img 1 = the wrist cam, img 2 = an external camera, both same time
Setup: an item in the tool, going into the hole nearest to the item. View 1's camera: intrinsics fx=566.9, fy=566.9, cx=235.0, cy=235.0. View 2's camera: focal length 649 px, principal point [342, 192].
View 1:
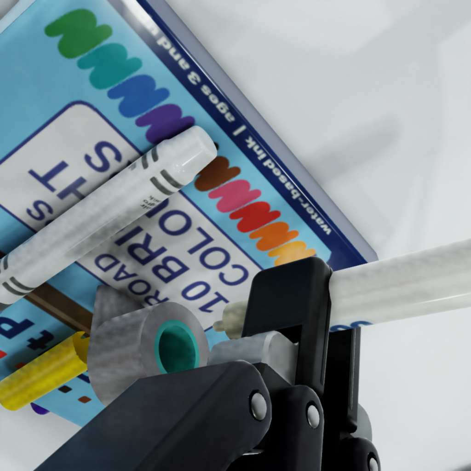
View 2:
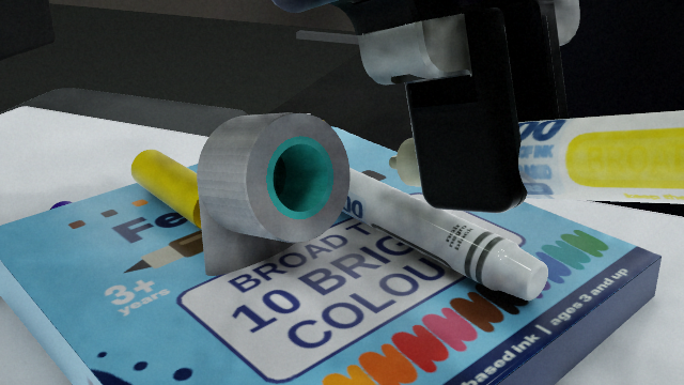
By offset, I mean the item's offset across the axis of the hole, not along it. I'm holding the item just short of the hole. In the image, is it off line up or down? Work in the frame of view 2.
up

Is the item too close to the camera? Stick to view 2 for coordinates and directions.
No.

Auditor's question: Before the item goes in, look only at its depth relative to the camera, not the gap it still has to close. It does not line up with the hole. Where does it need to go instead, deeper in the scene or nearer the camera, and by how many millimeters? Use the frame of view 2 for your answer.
Nearer the camera, 9.1 mm

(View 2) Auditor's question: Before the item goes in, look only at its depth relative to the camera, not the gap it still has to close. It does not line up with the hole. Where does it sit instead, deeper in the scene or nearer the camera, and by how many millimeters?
Deeper in the scene, 9.1 mm

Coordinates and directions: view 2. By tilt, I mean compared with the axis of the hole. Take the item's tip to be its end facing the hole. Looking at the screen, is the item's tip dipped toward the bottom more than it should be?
Yes

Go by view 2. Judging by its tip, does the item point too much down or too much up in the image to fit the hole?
down

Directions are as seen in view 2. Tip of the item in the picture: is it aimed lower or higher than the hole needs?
lower
